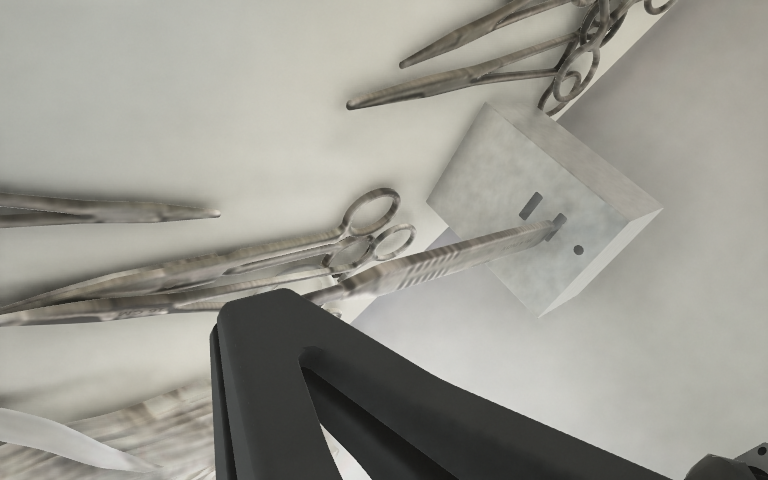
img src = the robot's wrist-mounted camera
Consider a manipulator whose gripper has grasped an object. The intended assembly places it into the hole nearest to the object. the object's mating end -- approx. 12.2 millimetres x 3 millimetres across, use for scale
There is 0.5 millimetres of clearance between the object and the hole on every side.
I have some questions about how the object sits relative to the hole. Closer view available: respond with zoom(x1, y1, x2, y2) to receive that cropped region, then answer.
zoom(450, 180, 590, 320)
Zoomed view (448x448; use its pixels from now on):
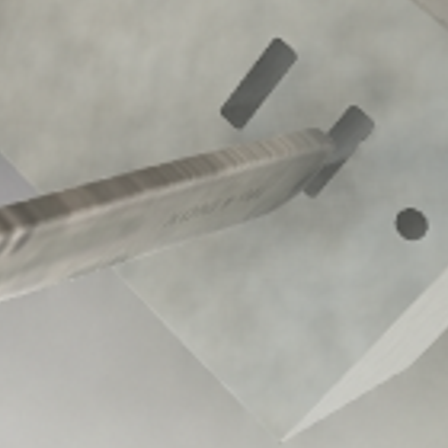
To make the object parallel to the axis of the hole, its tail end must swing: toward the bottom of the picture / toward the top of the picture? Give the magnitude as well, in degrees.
1° down
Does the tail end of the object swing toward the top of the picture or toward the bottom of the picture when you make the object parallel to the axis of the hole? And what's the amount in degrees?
1° down
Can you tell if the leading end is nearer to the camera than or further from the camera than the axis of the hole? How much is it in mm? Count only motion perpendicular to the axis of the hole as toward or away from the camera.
0.5 mm nearer
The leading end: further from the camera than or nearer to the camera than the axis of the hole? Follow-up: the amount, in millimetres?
0.5 mm nearer
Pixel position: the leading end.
(309, 165)
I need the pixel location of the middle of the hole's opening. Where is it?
(332, 152)
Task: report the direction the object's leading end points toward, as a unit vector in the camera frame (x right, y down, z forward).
[0.66, -0.13, 0.74]
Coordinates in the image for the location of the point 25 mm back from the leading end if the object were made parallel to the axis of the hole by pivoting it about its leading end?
(201, 203)
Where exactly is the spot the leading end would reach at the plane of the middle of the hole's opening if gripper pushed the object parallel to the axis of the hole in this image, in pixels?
(338, 155)
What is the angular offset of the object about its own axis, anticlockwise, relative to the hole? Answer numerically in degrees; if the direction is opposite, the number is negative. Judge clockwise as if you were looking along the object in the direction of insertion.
0
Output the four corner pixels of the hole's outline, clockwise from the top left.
(352, 102), (377, 124), (312, 200), (289, 179)
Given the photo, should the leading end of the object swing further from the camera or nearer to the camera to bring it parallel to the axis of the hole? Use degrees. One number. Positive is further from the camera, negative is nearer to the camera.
-5
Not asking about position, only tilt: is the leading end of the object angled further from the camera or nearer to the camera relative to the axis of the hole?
further
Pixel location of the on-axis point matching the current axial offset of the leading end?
(303, 162)
